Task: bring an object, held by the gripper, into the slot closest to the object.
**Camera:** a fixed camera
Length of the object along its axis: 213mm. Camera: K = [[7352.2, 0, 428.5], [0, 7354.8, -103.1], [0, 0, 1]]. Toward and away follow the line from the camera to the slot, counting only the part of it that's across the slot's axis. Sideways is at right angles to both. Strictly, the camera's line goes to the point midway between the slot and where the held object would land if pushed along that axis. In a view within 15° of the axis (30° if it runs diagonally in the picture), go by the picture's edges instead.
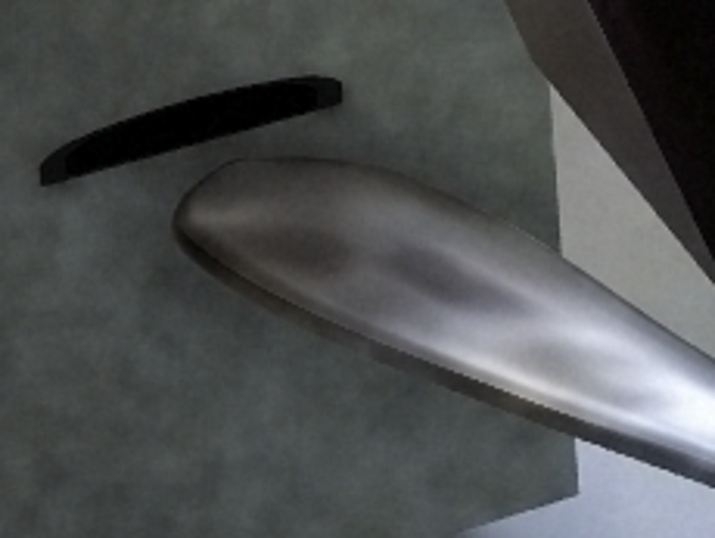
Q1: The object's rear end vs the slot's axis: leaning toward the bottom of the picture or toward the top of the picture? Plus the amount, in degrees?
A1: down, 1 degree

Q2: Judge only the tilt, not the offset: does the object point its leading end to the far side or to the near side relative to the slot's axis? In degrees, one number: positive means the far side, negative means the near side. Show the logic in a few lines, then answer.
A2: Leading end at (231, 170)
50 mm back along its center line: (583, 374)
If it were straight, that would be at (580, 363)
The difference has a component of 7.4 px to the far side
At about 11.3 px/mm, that's 7.4 / 11.3 = 0.7 mm
Its rear end leans asin(0.7 / 50) = 1° that way, so its leading end points to the near side
Final answer: -1

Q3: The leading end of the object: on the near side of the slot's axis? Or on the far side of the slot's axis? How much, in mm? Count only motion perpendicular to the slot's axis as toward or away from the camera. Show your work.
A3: Leading end at (231, 170), slot at (191, 122)
Gap along the axis ≈ 1.7 mm
Pushed straight in, it lands at (220, 164)
Its miss has a component of 45.7 px to the far side
Scale that way ≈ 10.91 px/mm
Offset = 45.7 / 10.91 = 4.2 mm
Final answer: far side, 4.2 mm

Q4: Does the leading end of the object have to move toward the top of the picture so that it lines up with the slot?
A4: yes
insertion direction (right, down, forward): [-0.51, -0.24, 0.82]
